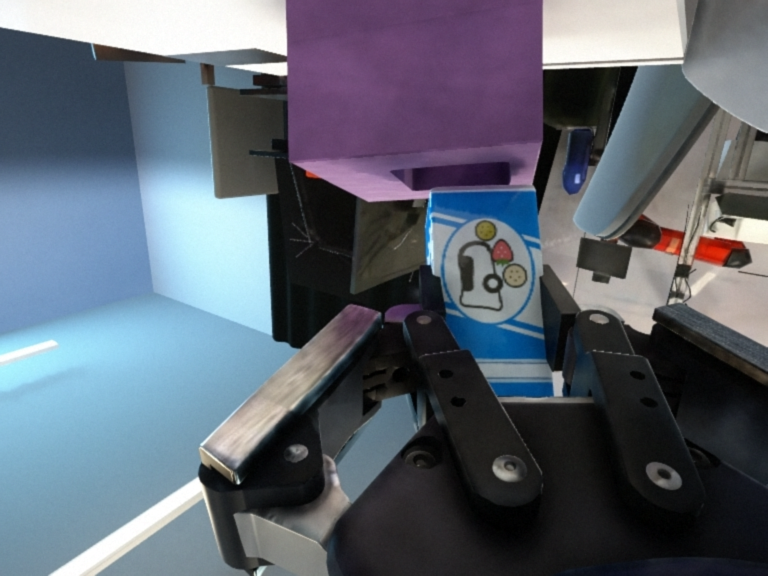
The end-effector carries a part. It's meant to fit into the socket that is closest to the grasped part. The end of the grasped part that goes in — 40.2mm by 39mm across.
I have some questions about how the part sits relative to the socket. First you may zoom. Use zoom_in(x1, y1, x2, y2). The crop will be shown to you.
zoom_in(260, 120, 610, 470)
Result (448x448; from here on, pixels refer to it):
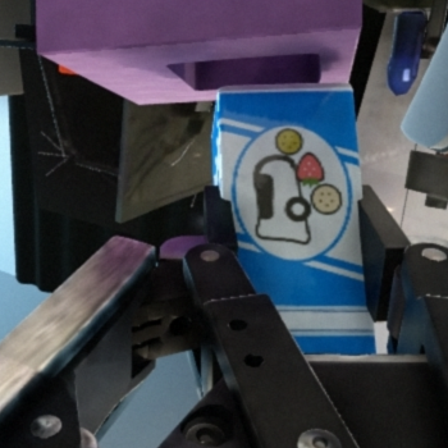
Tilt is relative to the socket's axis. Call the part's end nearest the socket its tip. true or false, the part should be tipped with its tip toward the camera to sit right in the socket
true
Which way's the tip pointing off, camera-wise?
Away from the camera.
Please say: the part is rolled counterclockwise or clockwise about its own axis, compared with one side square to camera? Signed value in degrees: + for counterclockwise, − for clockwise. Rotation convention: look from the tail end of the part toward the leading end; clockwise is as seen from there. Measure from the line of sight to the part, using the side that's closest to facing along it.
-10
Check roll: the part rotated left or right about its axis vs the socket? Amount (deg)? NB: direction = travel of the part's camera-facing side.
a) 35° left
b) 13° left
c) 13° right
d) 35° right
c
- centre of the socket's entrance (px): (249, 74)
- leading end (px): (274, 108)
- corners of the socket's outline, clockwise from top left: (163, 64), (321, 51), (321, 83), (196, 91)
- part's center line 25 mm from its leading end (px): (279, 185)
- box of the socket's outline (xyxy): [163, 51, 321, 91]
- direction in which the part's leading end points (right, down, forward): [-0.01, -0.98, 0.21]
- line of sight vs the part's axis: 68°
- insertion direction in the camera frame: [-0.01, -1.00, -0.03]
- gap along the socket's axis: 1.10 cm
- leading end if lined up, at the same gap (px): (249, 109)
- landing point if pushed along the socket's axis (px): (274, 73)
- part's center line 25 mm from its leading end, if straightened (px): (275, 188)
